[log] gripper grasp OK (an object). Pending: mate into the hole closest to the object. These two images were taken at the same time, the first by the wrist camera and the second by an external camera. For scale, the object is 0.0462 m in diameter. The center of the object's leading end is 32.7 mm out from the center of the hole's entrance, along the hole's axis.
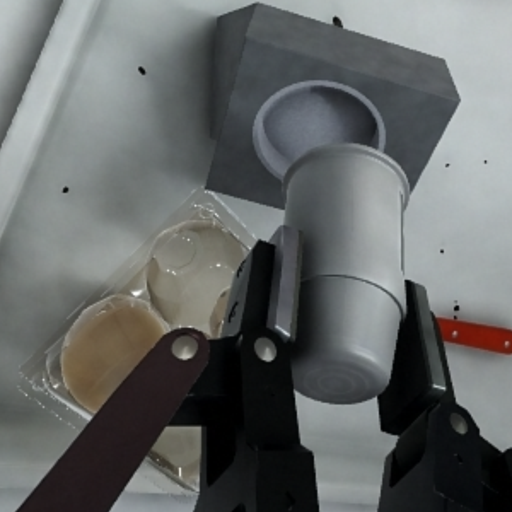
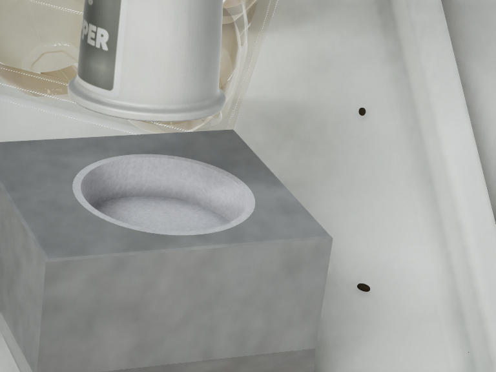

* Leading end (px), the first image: x=345, y=189
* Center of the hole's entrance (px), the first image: x=318, y=139
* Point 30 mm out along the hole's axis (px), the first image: x=316, y=184
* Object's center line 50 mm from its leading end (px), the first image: x=338, y=311
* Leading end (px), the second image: x=146, y=99
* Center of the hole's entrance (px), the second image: x=164, y=192
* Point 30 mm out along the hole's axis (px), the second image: x=174, y=101
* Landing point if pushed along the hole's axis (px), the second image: x=136, y=199
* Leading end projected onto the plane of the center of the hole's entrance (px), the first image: x=344, y=139

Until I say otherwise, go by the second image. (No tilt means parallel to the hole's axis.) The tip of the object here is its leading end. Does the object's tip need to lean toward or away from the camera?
It needs to lean away from the camera.

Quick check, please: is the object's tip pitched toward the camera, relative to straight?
Yes

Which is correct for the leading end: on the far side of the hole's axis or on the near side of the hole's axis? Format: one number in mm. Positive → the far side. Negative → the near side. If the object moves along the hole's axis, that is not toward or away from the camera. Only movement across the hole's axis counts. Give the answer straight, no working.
-7

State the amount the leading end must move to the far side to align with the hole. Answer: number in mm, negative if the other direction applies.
7

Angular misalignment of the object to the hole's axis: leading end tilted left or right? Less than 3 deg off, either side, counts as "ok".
ok
